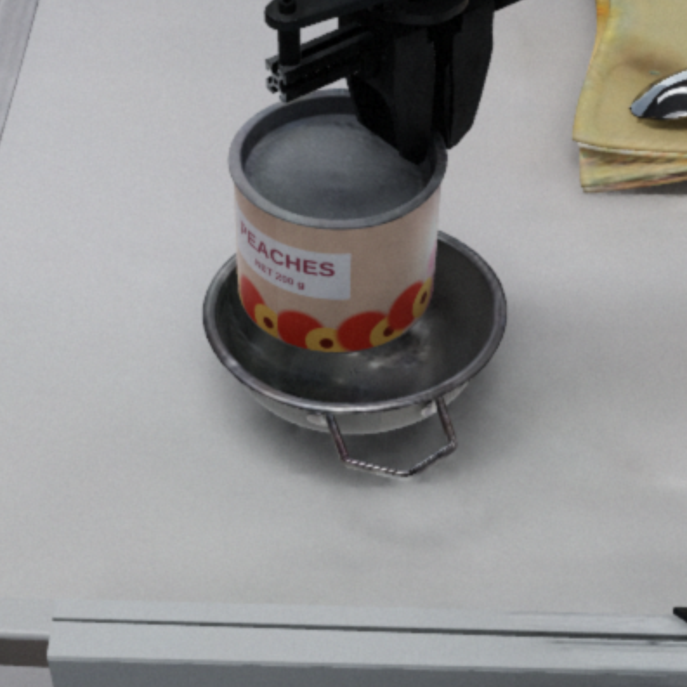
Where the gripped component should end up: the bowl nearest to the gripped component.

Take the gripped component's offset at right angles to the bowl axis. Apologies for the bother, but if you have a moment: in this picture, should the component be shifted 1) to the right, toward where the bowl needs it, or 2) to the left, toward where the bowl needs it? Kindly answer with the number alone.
1
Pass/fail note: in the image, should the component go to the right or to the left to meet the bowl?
To the right
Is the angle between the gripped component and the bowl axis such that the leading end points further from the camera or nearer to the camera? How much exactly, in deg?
further, 3.8°
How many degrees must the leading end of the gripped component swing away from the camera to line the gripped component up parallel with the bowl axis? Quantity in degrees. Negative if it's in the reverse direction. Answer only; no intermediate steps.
-3.8
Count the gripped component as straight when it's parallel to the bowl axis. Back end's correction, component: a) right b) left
b
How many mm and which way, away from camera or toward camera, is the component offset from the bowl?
7 mm away from the camera.
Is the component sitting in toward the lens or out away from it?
out
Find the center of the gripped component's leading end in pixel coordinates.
(335, 284)
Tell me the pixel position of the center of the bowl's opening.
(353, 306)
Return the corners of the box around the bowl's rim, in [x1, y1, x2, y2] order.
[217, 220, 491, 401]
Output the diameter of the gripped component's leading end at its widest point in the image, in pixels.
195 px
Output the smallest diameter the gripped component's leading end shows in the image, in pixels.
134 px
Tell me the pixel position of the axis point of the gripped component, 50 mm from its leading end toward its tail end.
(337, 168)
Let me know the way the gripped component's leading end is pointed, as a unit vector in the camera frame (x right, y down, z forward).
[0.07, 0.69, 0.72]
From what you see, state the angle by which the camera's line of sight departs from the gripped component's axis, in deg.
46.0°
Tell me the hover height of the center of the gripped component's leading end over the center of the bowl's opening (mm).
4 mm
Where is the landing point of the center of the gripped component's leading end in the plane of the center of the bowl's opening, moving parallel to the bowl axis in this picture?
(335, 293)
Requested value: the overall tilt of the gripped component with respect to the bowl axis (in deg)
4.1°
